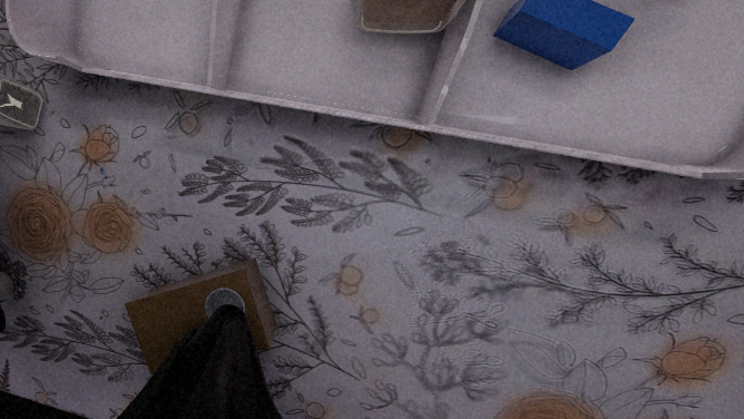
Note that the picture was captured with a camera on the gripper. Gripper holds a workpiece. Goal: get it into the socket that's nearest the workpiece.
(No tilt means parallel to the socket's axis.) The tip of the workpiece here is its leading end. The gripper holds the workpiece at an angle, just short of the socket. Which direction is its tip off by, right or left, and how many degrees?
Right, 3 degrees
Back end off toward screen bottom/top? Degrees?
Toward screen bottom, 6°
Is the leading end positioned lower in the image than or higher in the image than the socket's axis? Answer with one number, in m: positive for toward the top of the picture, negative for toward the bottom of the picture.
-0.0052
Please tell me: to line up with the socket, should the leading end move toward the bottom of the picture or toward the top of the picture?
up
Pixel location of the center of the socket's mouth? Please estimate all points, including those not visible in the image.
(224, 308)
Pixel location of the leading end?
(229, 321)
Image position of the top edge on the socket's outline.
(224, 289)
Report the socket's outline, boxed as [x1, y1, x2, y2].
[206, 289, 243, 326]
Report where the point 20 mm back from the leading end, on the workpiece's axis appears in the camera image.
(214, 343)
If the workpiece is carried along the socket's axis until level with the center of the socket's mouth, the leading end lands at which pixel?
(230, 320)
